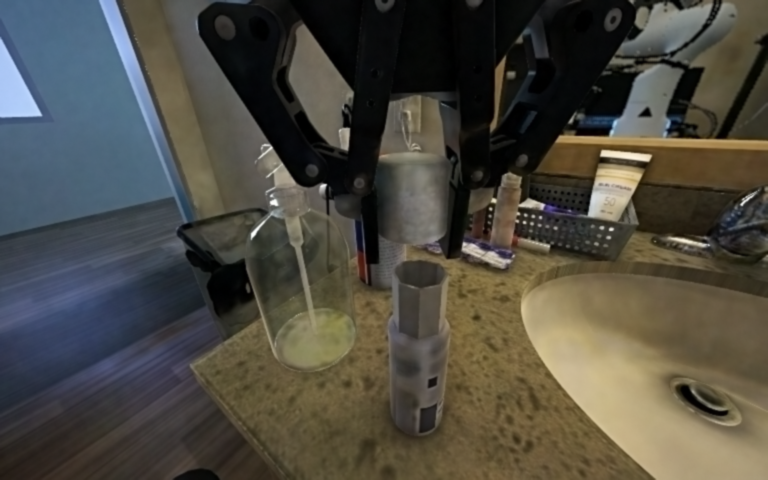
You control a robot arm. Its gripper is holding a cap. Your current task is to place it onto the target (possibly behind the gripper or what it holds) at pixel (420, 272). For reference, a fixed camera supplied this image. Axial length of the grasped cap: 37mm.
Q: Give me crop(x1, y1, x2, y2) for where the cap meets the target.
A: crop(330, 110, 570, 350)
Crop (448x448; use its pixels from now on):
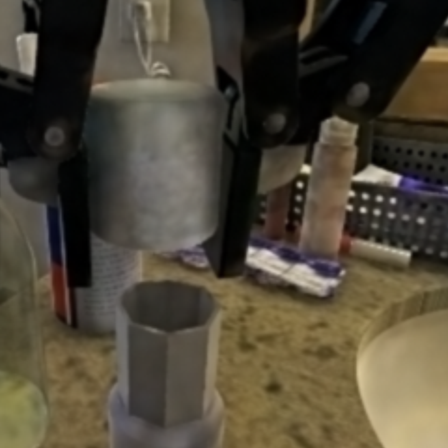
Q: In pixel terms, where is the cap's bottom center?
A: (151, 225)
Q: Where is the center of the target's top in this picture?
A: (168, 304)
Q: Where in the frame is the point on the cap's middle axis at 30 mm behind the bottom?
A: (154, 116)
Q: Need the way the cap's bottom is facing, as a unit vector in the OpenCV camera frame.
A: [0.02, 0.89, 0.45]
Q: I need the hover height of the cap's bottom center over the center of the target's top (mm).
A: 22 mm
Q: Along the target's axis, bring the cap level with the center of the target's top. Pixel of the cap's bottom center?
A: (150, 294)
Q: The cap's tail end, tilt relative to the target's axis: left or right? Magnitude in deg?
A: right, 1°
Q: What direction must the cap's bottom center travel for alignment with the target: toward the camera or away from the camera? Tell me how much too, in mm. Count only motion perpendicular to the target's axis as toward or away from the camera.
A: toward, 5 mm
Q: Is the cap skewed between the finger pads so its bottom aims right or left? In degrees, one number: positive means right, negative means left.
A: -1
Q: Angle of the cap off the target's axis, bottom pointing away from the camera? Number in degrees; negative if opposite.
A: 1
